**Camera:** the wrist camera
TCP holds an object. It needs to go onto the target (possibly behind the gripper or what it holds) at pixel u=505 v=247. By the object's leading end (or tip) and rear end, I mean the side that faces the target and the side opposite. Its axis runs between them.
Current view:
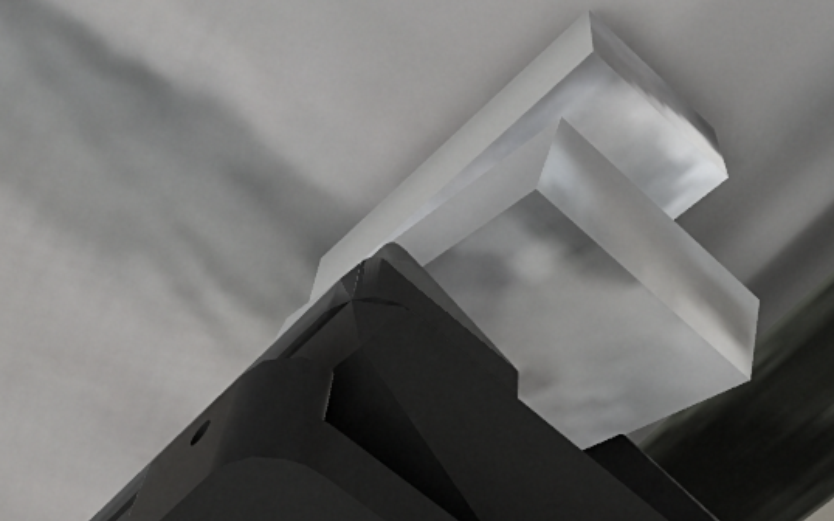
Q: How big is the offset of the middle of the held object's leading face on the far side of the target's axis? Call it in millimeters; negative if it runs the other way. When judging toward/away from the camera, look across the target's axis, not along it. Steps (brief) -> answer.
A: Leading end at (499, 310), target at (505, 247)
Gap along the axis ≈ 17.3 mm
Pushed straight on, it lands at (501, 255)
Its miss has a component of 7.4 px away from the camera
Scale that way ≈ 4.37 px/mm
Offset = 7.4 / 4.37 = 1.7 mm
Answer: 1.7
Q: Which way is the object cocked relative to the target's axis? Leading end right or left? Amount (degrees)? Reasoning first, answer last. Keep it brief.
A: Leading end at (499, 310)
10 mm back along its center line: (485, 351)
If it were straight, that would be at (498, 345)
The difference has a component of 12.7 px left
At about 5.89 px/mm, that's 12.7 / 5.89 = 2.2 mm
Its rear end leans asin(2.2 / 10) = 13° that way, so its leading end points right
Answer: 13° right
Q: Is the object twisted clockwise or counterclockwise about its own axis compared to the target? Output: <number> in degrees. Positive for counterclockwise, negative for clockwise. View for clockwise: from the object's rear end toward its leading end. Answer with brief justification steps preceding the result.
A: Across its leading end, its midline runs from (405, 230) to (588, 384)
Matched to the target, that would run from (406, 230) to (587, 384)
So it's rolled about 1° counterclockwise
Answer: 1
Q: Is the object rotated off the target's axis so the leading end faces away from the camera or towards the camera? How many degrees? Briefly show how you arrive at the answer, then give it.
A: Leading end at (499, 310)
10 mm back along its center line: (485, 351)
If it were straight, that would be at (498, 345)
The difference has a component of 7.0 px away from the camera
At about 4.57 px/mm, that's 7.0 / 4.57 = 1.5 mm
Its rear end leans asin(1.5 / 10) = 9° that way, so its leading end points towards the camera
Answer: 9° towards
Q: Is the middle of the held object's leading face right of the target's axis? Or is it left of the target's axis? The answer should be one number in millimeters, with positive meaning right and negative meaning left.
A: -0.6
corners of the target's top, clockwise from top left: (304, 310), (593, 47), (731, 177), (435, 406)
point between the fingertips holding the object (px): (472, 352)
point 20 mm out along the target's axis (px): (503, 311)
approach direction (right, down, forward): [0.08, -0.56, 0.82]
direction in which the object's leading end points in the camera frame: [0.29, -0.66, 0.69]
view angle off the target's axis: 34°
